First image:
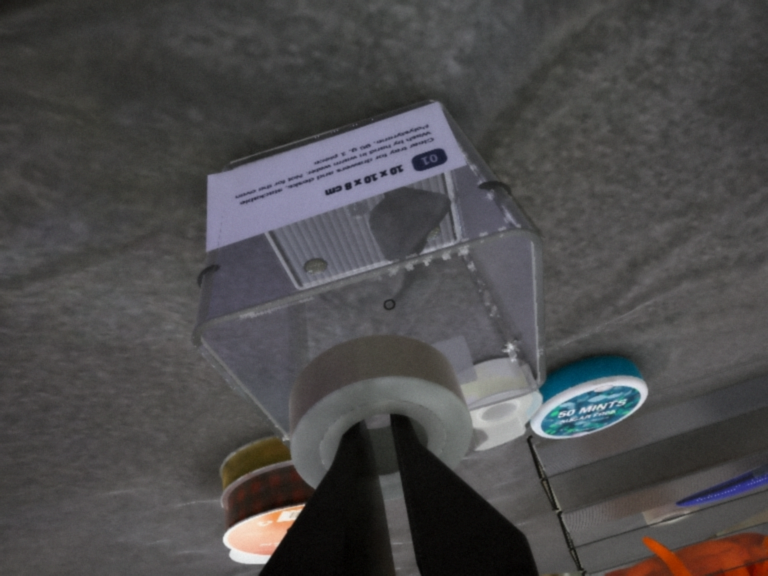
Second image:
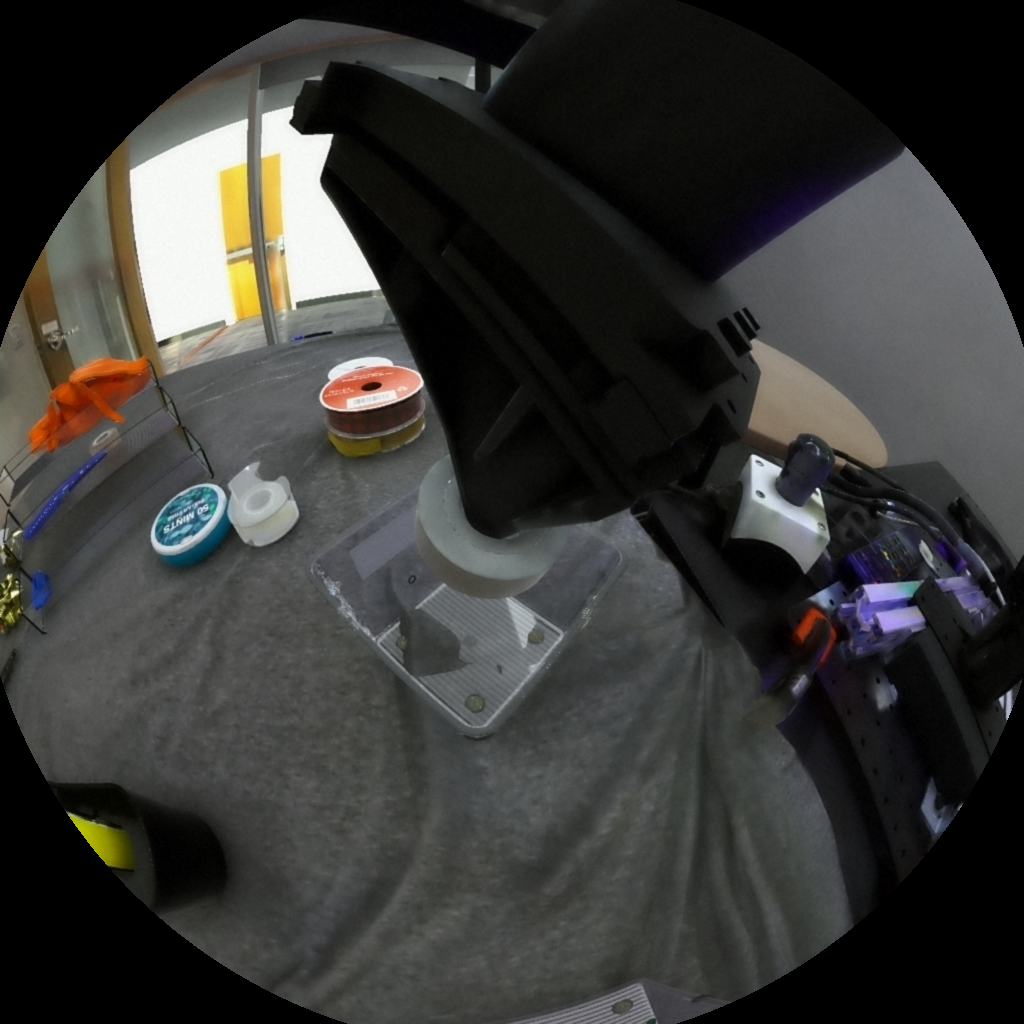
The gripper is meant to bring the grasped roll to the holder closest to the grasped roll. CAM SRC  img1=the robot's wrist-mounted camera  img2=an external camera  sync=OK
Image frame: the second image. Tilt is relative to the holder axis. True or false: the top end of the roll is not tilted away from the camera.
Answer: True
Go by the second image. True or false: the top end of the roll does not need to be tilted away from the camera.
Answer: False
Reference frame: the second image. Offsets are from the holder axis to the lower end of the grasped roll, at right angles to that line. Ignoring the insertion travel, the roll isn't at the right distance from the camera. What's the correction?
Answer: Bring it closer to the camera.
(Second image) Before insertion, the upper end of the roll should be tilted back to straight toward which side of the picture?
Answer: Left
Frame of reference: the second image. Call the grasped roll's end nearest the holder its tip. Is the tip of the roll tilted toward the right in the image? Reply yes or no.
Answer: no
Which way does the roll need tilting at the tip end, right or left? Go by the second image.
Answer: Right
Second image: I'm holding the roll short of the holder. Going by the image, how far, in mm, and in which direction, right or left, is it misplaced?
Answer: 7.1 mm, right
